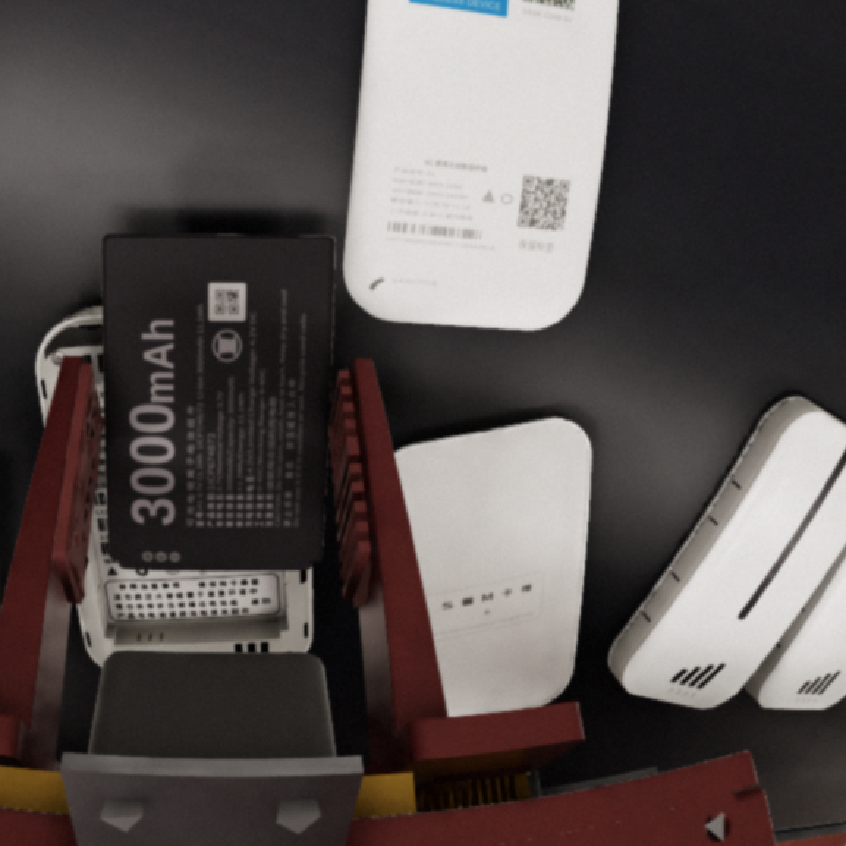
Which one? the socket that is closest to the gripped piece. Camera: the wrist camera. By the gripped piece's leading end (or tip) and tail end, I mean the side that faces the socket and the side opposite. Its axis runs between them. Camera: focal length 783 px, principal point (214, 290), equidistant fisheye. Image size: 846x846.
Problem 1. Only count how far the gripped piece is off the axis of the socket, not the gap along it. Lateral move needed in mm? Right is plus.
-6.3 mm

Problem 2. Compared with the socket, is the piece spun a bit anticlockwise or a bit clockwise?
clockwise

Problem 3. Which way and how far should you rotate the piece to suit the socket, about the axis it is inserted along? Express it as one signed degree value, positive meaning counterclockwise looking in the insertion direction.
+5°

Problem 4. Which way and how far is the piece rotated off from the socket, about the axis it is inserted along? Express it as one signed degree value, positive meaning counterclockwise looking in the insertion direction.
-5°

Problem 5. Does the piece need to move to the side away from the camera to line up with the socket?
Yes

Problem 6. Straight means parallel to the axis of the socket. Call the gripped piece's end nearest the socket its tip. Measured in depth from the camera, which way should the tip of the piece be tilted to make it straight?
Toward the camera

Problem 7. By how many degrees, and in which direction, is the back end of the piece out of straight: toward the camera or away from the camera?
7°, toward the camera
